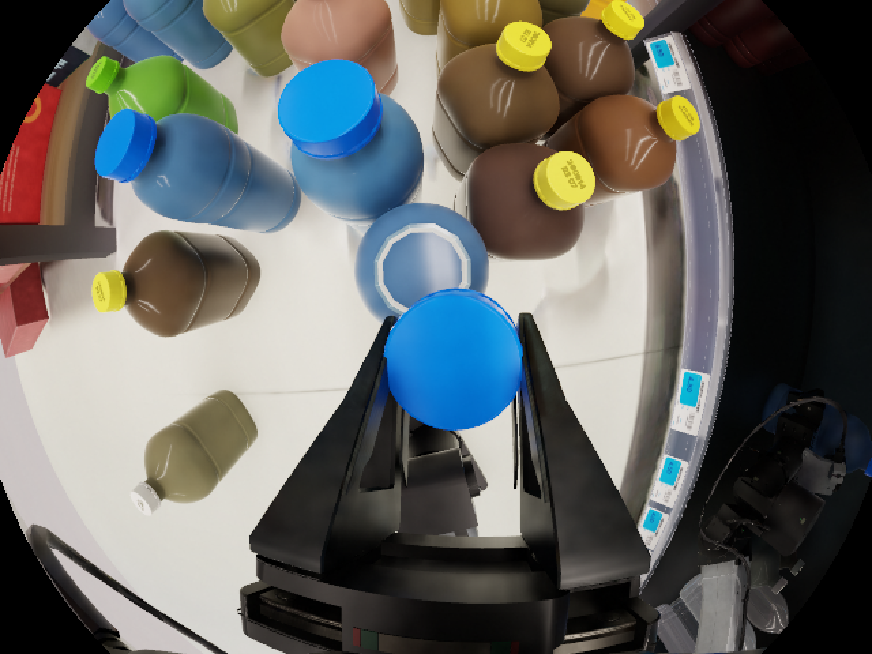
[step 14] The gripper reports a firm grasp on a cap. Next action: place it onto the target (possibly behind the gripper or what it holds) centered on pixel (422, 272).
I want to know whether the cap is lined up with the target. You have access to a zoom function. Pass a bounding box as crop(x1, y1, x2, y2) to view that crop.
crop(240, 120, 630, 510)
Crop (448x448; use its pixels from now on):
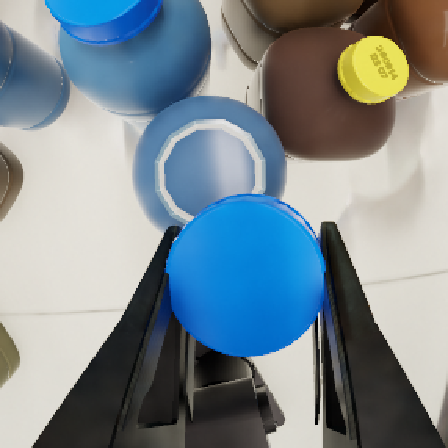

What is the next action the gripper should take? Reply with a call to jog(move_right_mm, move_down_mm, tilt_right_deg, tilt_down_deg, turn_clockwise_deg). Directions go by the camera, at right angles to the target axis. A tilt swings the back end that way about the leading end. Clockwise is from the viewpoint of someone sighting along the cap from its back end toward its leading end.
jog(-11.4, -26.8, 11, 2, 0)
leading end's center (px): [249, 266]
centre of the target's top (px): [210, 174]
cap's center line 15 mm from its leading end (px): [245, 280]
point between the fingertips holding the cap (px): [248, 238]
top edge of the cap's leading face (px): [250, 193]
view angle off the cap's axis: 13.8 deg

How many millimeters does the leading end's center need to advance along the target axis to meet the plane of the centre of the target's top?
Unclear from nearly end-on: roughly 9 to 21 mm. A side view would help.
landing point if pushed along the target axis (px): [245, 256]
